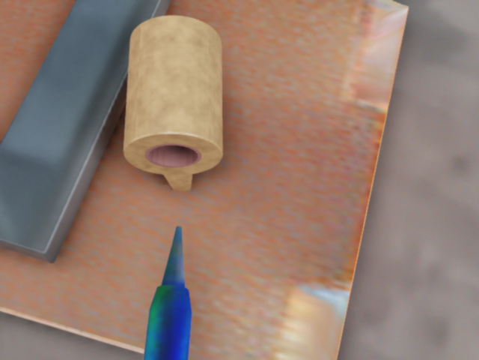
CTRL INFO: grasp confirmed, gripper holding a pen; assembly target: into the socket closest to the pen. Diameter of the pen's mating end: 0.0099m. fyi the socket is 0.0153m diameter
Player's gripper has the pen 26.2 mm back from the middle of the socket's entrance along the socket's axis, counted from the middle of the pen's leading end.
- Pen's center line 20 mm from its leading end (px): (172, 295)

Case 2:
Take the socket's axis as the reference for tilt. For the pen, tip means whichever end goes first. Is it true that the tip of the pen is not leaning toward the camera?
Yes
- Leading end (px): (178, 227)

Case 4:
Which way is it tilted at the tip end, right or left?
right

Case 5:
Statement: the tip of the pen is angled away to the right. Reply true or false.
true
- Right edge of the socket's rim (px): (198, 156)
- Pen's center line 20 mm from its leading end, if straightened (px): (177, 297)
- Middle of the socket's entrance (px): (173, 156)
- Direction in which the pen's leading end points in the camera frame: [0.04, -0.88, 0.47]
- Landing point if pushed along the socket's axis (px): (180, 144)
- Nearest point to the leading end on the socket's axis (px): (171, 236)

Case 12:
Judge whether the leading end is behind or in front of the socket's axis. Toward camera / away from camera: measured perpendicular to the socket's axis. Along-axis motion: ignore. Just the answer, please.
In front

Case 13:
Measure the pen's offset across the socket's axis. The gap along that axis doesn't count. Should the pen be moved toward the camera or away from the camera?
away from the camera
